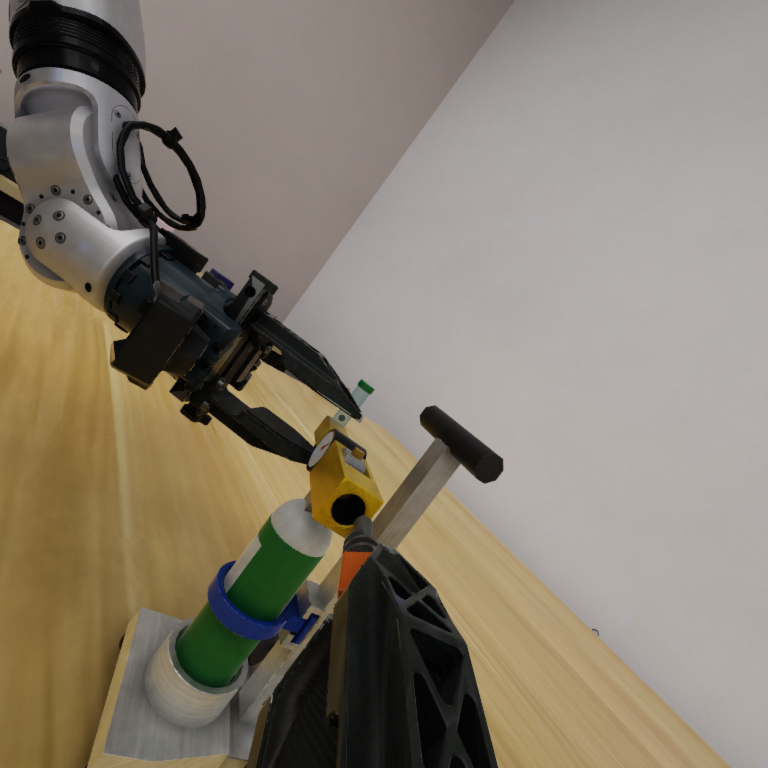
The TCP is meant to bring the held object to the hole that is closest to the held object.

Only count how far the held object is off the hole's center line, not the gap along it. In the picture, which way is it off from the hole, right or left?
right

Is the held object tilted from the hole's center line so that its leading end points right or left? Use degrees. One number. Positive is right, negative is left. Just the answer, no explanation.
10.8

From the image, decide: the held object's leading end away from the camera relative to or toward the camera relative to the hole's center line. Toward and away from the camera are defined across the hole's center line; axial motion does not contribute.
Away

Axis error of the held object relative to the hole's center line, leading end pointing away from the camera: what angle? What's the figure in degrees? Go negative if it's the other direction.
-1.4

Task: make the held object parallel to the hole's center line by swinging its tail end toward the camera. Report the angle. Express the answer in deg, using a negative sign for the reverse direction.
1.4

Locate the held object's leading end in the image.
[363, 517]

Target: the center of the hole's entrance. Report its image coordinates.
[348, 510]

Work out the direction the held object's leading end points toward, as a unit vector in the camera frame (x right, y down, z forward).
[0.00, -0.27, 0.96]

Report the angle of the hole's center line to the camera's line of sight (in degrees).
28.8°

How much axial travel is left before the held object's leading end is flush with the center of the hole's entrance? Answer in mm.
3.9 mm

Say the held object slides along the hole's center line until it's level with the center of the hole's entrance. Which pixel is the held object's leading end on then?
[362, 512]
